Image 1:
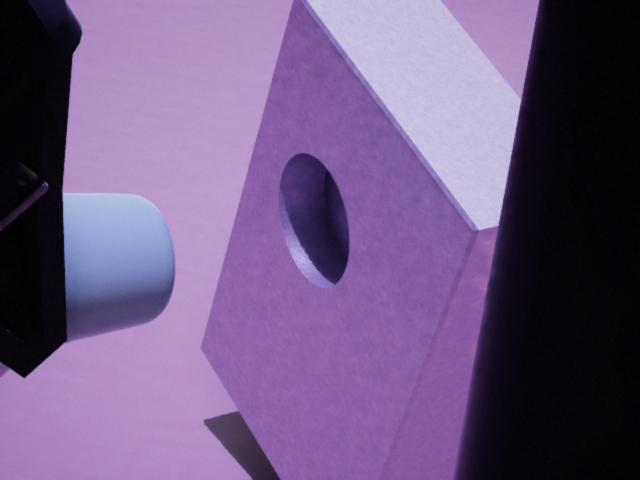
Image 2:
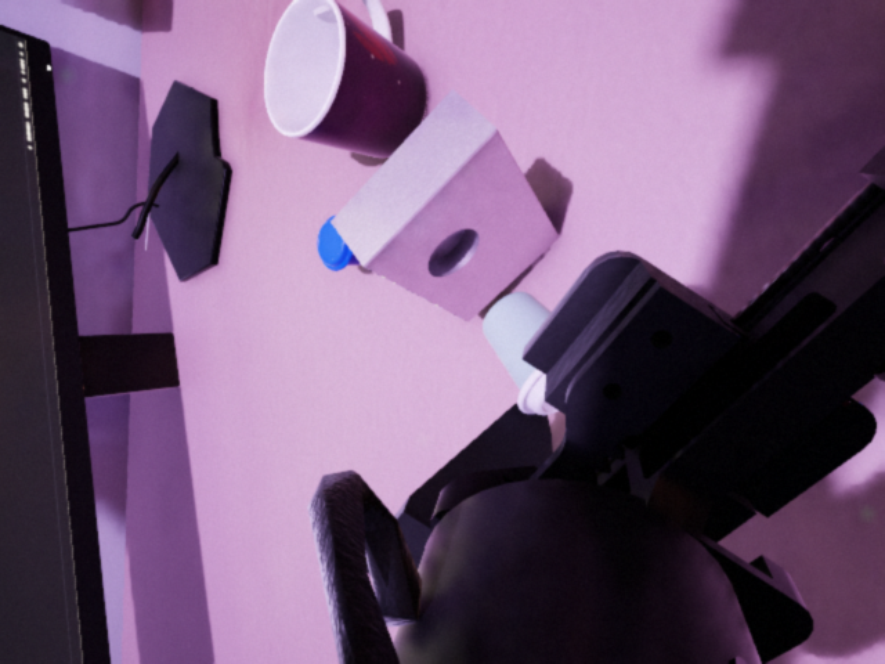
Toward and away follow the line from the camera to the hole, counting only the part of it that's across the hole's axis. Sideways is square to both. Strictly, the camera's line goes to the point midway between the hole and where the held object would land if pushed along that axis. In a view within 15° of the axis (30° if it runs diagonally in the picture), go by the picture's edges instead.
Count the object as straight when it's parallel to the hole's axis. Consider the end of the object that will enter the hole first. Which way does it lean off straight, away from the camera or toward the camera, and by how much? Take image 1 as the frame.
Away from the camera, 8°
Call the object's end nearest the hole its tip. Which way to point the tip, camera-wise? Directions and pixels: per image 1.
Toward the camera.
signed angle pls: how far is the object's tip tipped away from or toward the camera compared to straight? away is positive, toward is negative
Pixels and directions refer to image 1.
+8°
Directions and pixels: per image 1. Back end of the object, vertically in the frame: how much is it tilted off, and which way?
5°, up
